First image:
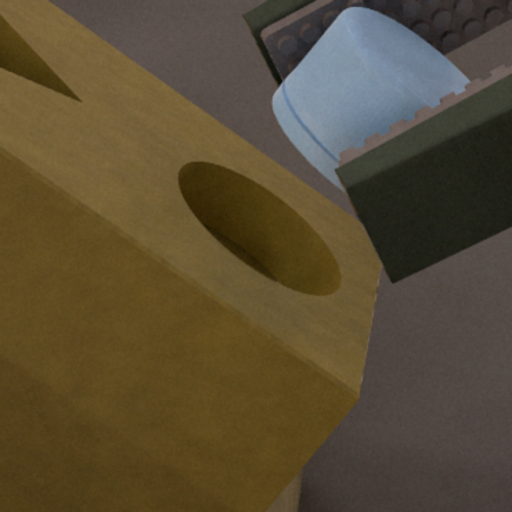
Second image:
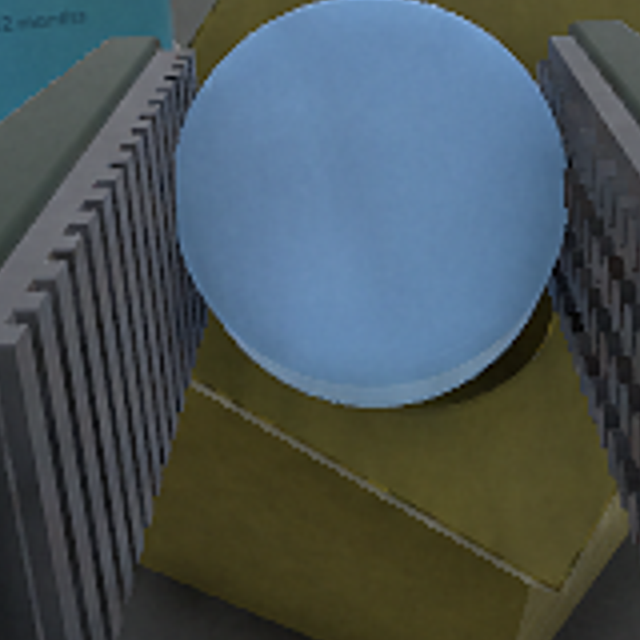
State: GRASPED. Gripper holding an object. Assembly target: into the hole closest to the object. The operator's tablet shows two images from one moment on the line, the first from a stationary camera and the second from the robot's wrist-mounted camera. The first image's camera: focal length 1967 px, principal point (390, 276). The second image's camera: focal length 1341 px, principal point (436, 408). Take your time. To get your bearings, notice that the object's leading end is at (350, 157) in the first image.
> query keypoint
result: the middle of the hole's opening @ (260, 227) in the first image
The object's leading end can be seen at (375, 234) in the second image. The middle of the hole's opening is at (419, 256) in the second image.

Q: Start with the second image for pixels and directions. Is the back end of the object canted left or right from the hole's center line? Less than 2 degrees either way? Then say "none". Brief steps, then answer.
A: Leading end at (375, 234)
10 mm back along its center line: (372, 210)
If it were straight, that would be at (374, 207)
The difference has a component of 1.4 px left
At about 12.03 px/mm, that's 1.4 / 12.03 = 0.1 mm
Its back end leans asin(0.1 / 10) = 1° that way, so its leading end points right
Final answer: none
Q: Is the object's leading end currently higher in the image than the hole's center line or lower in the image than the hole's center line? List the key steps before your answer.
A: Leading end at (375, 234), hole at (419, 256)
Gap along the axis ≈ 19.6 mm
Pushed straight in, it lands at (376, 276)
Its miss has a component of 20.6 px toward the bottom of the picture
Scale that way ≈ 9.36 px/mm
Offset = 20.6 / 9.36 = 2.2 mm
Final answer: lower
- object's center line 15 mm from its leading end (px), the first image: (409, 87)
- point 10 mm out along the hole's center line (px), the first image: (296, 181)
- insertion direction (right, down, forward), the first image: [-0.59, 0.73, 0.35]
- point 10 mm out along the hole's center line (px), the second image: (422, 235)
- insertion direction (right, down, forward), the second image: [-0.04, 0.10, 0.99]
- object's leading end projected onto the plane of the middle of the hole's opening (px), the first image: (279, 248)
